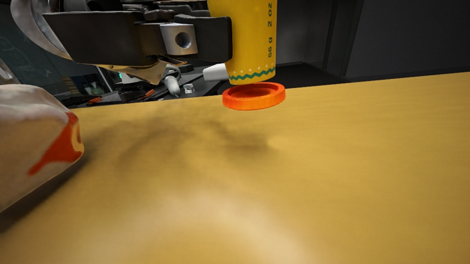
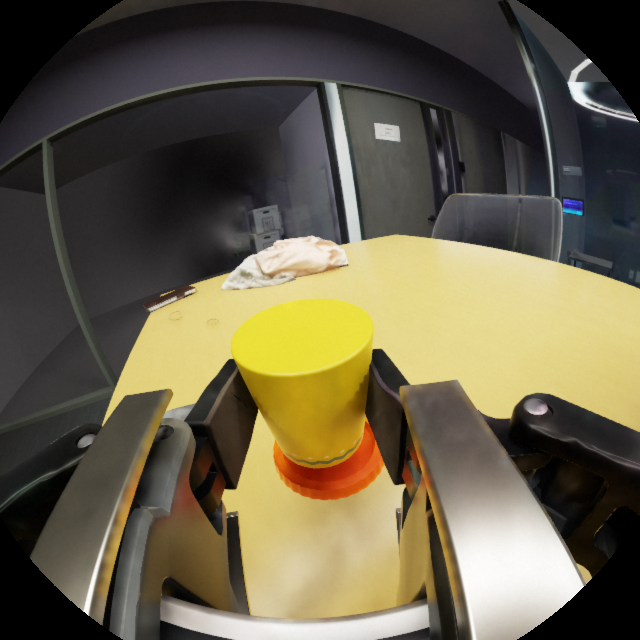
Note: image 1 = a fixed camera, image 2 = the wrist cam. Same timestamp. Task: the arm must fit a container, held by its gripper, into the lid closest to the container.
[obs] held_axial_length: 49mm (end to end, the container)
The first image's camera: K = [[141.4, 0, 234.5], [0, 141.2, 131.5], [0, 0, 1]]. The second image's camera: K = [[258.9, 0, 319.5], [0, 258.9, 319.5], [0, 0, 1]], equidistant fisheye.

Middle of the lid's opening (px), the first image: [252, 89]
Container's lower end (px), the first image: [252, 78]
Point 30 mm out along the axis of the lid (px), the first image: [249, 45]
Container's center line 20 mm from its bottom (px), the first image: [248, 49]
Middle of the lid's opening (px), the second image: [327, 441]
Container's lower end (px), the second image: [320, 432]
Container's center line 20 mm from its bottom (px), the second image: [313, 398]
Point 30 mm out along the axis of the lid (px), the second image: [316, 389]
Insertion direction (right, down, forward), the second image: [0.15, 0.90, 0.41]
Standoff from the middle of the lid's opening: 7.8 mm
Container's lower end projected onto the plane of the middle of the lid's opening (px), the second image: [323, 443]
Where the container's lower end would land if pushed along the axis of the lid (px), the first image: [252, 88]
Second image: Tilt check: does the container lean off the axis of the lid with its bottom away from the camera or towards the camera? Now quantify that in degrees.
4° away
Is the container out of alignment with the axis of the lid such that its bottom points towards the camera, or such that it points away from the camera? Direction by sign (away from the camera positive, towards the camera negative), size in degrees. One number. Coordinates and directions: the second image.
4
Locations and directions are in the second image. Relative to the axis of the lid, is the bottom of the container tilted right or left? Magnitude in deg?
1° left
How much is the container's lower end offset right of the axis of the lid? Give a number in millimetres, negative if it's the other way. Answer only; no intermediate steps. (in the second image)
-2.2
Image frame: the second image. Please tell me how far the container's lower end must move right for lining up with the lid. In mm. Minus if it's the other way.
2.2
